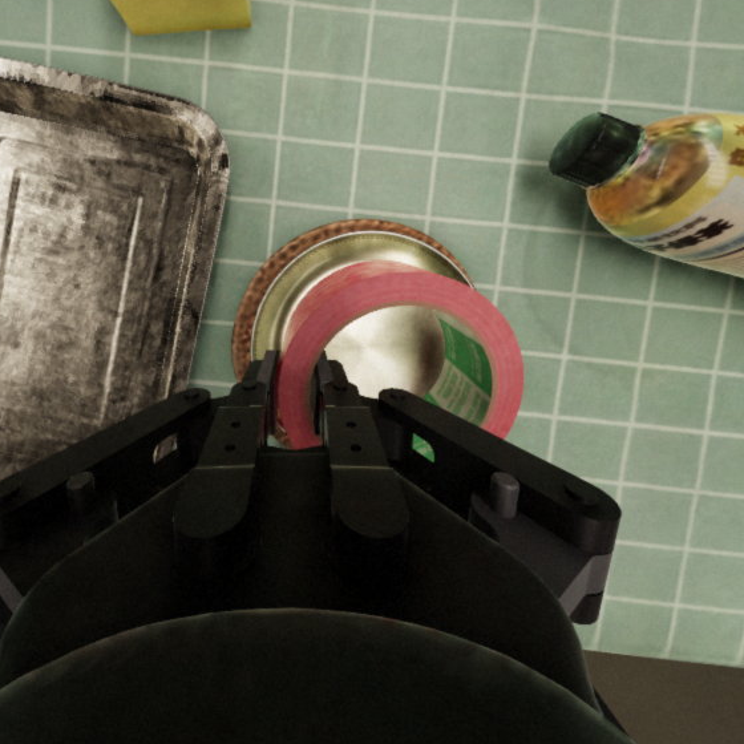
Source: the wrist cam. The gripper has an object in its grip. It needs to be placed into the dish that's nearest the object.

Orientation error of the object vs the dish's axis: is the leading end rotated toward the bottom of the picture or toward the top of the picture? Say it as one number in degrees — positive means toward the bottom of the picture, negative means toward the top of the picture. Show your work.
Leading end at (375, 354)
30 mm back along its center line: (391, 380)
If it were straight, that would be at (391, 369)
The difference has a component of 11.0 px toward the bottom of the picture
At about 2.19 px/mm, that's 11.0 / 2.19 = 5.0 mm
Its back end leans asin(5.0 / 30) = 10° that way, so its leading end points toward the top of the picture
Final answer: -10
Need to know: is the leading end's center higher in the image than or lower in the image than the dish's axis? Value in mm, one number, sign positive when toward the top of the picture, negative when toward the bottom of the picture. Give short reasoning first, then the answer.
Leading end at (375, 354), dish at (370, 352)
Gap along the axis ≈ 10.4 mm
Pushed straight in, it lands at (371, 350)
Its miss has a component of 2.2 px toward the top of the picture
Scale that way ≈ 1.72 px/mm
Offset = 2.2 / 1.72 = 1.3 mm
Final answer: 1.3
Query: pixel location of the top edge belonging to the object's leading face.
(381, 260)
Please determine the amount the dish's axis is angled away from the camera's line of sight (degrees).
18
